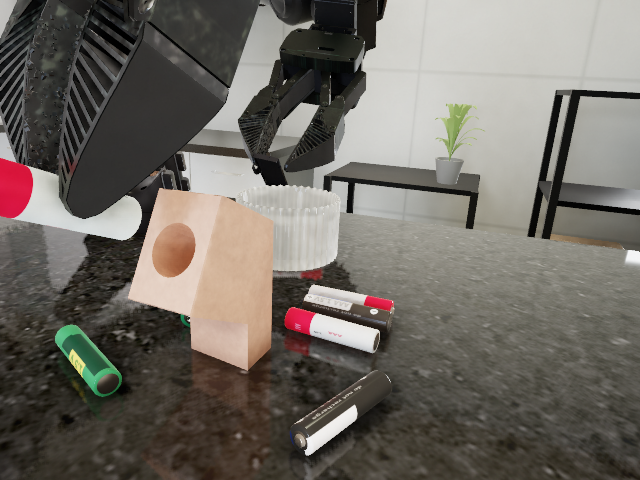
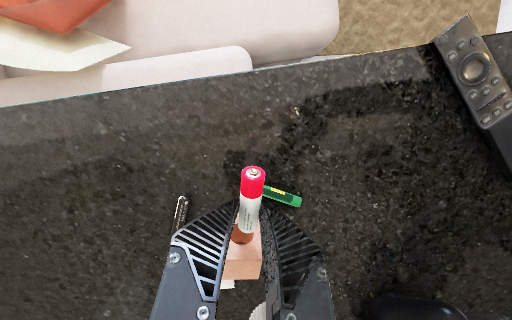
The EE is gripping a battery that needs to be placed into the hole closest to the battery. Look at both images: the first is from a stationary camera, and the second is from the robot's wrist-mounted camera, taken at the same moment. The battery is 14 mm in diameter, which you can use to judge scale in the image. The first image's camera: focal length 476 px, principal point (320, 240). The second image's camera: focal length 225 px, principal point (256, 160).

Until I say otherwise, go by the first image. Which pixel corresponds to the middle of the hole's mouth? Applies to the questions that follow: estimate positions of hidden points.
(173, 249)

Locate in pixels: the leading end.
(126, 218)

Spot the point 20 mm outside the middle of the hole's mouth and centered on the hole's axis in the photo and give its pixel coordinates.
(128, 236)

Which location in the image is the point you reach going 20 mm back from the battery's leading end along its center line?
(68, 204)

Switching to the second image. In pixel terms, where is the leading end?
(247, 225)

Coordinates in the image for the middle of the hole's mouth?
(241, 233)

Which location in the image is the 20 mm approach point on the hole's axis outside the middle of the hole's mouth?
(242, 218)

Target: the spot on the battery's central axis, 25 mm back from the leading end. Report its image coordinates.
(250, 201)

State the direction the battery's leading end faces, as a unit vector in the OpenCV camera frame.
[-0.09, 0.80, 0.59]

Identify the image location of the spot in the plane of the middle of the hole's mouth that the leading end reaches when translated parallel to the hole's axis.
(246, 239)

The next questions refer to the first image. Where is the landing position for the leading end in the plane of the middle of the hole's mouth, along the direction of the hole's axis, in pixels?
(169, 233)

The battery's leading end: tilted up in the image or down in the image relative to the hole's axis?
up

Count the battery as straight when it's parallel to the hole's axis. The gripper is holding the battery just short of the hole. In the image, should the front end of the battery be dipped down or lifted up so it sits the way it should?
down

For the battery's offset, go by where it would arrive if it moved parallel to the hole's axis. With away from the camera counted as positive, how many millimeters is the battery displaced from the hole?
4.1 mm

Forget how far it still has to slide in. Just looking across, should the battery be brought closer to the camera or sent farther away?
closer

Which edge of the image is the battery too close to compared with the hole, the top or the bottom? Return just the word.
top

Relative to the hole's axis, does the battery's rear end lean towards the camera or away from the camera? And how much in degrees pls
1° away

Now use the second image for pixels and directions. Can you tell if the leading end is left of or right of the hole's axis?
right

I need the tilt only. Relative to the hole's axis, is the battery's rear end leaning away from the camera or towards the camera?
away
